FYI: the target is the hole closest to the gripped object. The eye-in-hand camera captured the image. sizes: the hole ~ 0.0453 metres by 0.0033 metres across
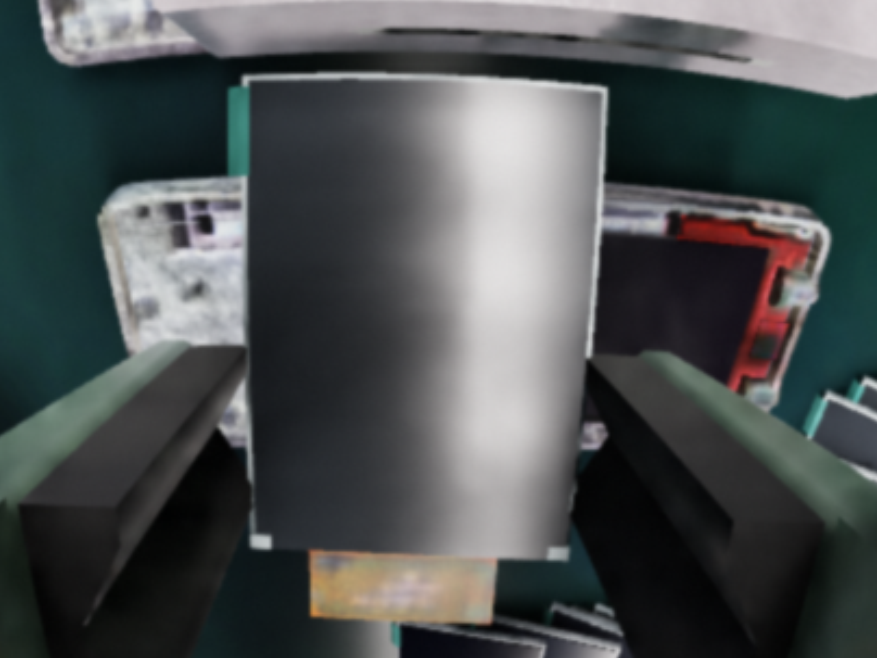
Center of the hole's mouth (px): (571, 38)
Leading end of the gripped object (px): (416, 72)
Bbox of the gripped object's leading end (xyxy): [228, 70, 606, 83]
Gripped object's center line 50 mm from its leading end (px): (409, 476)
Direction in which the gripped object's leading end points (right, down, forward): [0.01, -0.93, -0.36]
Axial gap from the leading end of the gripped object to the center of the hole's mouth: 4.6 mm
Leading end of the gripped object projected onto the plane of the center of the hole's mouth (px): (416, 35)
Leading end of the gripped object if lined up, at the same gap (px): (571, 76)
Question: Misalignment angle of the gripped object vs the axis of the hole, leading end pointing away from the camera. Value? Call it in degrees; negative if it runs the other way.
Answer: -1
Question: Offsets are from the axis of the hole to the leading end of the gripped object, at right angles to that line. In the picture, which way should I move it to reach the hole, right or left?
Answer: right
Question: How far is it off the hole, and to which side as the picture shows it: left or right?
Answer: 17.9 mm to the left
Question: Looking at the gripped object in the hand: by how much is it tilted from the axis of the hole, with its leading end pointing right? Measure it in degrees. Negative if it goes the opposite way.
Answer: +1
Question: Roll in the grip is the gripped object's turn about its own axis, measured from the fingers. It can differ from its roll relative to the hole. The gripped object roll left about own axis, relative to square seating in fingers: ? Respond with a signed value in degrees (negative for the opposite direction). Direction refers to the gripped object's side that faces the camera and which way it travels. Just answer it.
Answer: +2
